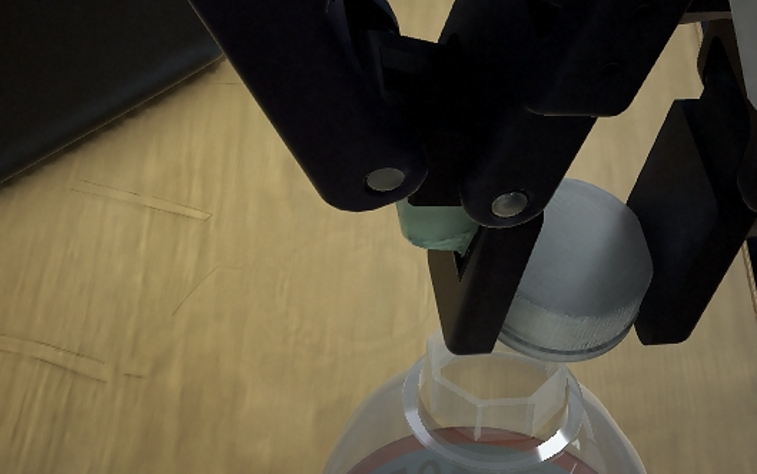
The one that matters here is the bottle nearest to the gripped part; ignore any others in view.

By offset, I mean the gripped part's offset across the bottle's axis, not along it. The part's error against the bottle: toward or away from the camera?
Away

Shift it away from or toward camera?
Toward

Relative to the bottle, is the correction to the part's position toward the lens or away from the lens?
Toward the lens

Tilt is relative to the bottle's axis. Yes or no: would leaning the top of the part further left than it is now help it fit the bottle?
yes

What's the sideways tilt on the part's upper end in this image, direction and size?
Right, 10°

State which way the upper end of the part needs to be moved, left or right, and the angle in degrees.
Left, 10 degrees

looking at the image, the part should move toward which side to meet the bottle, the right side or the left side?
the left side

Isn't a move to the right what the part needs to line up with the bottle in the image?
No

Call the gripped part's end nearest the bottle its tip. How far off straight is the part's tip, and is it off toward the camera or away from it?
11°, away from the camera
